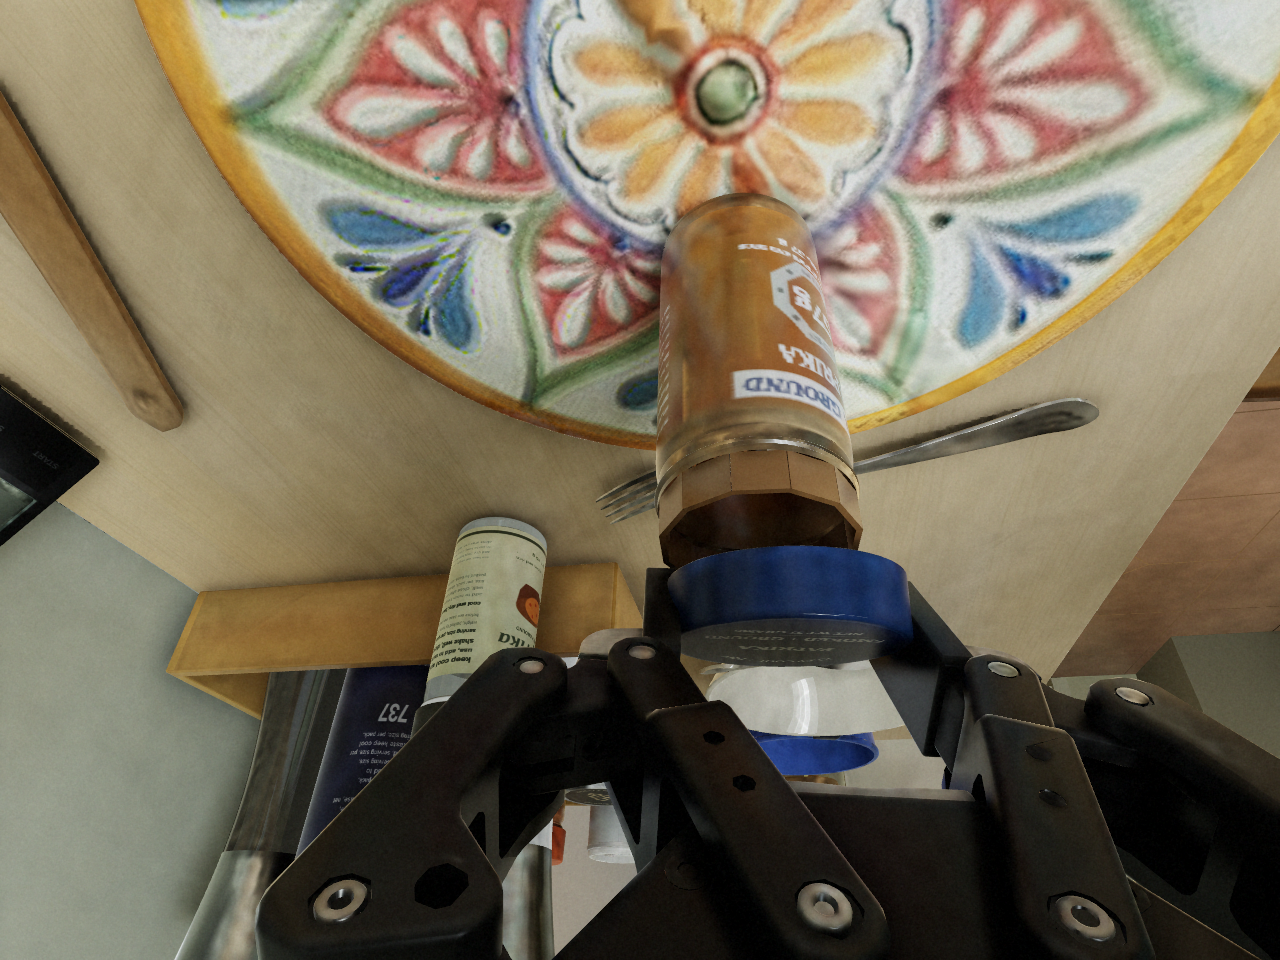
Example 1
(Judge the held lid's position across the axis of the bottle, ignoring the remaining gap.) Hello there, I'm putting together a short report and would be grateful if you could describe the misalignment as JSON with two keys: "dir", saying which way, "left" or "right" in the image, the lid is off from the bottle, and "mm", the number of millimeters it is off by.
{"dir": "right", "mm": 4.7}
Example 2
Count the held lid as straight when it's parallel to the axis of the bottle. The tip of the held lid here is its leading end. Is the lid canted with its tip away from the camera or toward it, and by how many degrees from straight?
Tip toward the camera, 11°
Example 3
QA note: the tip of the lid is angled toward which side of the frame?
Right
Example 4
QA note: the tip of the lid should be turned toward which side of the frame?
Left
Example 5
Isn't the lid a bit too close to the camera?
No
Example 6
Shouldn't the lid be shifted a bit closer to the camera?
Yes
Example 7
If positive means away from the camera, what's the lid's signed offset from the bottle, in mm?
+3.8 mm
